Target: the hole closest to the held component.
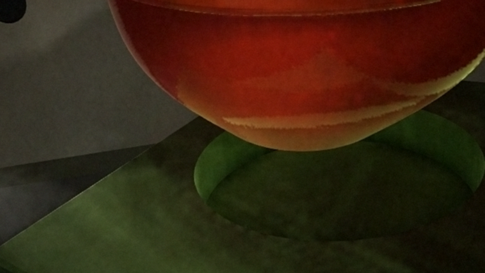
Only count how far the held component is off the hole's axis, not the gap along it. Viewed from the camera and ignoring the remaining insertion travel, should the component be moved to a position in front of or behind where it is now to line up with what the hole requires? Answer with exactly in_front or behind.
in_front

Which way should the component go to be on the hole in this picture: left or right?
right

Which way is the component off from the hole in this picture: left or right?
left

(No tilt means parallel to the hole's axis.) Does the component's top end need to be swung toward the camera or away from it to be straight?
The top end needs to be swung away from the camera.

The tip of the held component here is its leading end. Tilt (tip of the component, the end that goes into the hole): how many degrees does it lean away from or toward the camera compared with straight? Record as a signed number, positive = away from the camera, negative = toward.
7°

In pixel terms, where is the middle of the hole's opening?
[329, 155]

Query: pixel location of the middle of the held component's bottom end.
[300, 103]

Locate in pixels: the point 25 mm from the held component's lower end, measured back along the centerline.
[301, 20]

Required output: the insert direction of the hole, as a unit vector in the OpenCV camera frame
[0.16, 0.87, 0.46]

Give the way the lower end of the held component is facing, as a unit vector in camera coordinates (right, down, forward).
[0.09, 0.81, 0.58]

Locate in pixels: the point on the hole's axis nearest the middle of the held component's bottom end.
[327, 109]

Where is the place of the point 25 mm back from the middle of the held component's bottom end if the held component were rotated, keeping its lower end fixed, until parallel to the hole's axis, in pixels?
[293, 17]

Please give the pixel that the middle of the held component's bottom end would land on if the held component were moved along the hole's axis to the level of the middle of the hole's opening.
[304, 148]
